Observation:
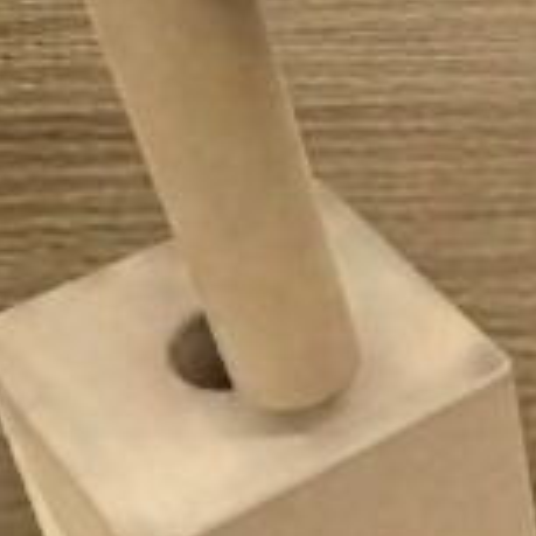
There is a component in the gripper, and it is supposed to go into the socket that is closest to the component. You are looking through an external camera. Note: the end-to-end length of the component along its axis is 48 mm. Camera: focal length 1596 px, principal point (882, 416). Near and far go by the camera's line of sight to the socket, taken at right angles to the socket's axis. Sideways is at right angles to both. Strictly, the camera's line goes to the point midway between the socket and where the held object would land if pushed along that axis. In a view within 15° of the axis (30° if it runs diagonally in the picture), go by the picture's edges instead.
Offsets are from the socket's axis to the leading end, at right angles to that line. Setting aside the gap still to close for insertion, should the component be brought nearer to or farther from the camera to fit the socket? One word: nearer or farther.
farther
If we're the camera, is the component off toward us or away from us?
toward us
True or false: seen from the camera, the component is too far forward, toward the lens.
True
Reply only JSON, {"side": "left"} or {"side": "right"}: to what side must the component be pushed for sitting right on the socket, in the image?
{"side": "left"}
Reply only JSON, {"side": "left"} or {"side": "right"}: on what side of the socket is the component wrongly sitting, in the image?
{"side": "right"}
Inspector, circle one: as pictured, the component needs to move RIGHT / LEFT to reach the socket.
Left
